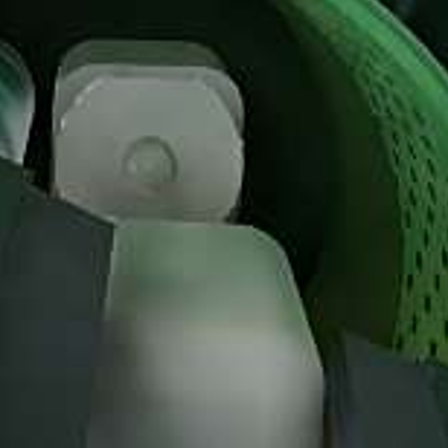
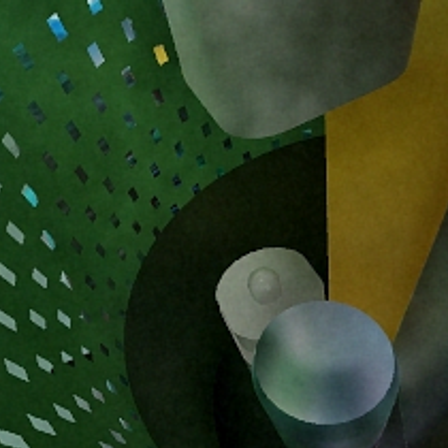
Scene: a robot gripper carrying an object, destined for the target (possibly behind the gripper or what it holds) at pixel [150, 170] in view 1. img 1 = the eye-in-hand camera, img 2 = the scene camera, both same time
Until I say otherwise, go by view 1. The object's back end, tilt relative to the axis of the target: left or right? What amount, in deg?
1° left
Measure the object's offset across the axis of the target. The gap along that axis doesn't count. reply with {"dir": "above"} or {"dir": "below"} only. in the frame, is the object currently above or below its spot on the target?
{"dir": "below"}
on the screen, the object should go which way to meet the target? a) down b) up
b
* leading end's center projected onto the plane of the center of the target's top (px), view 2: (305, 246)
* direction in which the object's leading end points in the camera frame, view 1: [0.00, -0.04, 1.00]
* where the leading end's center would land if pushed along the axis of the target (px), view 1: (157, 258)
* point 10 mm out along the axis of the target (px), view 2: (250, 236)
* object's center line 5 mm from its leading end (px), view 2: (279, 15)
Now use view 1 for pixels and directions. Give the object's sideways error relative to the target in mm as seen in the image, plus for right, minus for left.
+1 mm
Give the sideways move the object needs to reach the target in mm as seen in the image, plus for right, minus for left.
-1 mm
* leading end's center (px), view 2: (284, 67)
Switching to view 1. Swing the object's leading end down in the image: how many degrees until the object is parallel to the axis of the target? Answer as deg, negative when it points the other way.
2
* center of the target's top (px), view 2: (261, 274)
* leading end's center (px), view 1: (169, 329)
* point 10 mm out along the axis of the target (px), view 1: (153, 186)
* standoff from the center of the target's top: 31 mm
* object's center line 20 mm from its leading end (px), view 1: (173, 397)
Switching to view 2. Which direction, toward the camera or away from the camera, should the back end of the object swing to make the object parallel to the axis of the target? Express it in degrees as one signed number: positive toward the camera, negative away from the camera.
0
